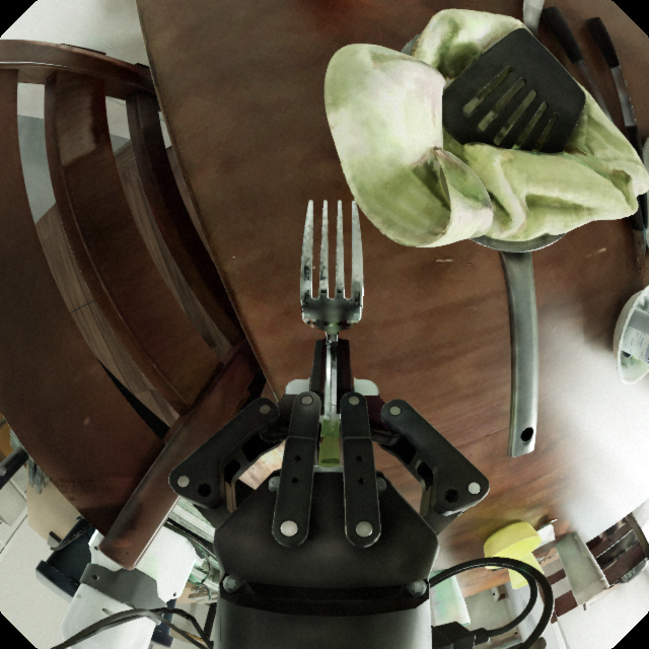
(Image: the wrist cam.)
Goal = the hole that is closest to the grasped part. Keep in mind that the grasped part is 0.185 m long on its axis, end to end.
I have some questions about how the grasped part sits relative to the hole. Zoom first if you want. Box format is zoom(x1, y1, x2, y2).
zoom(260, 320, 420, 480)
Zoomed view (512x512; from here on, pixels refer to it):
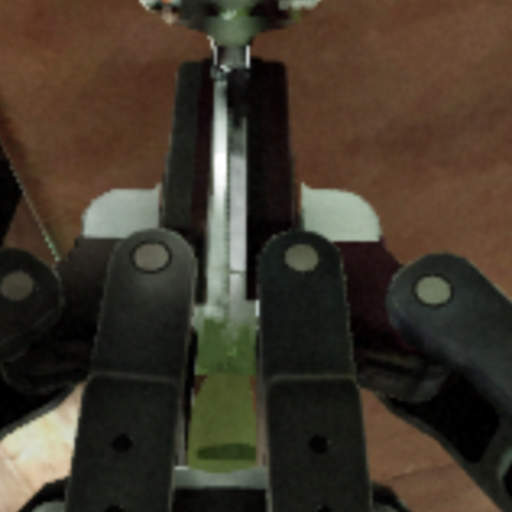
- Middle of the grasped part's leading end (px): (225, 372)
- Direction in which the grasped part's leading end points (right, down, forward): [0.01, 0.74, 0.68]
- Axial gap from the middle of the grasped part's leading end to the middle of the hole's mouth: 27.8 mm
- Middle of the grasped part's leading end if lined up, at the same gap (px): (240, 378)
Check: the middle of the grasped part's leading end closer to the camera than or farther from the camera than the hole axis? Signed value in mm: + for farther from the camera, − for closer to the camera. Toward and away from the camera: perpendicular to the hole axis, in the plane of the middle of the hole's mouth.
1.9
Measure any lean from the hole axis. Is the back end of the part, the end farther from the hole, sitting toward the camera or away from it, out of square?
Toward the camera
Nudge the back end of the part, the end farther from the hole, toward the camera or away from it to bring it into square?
Away from it
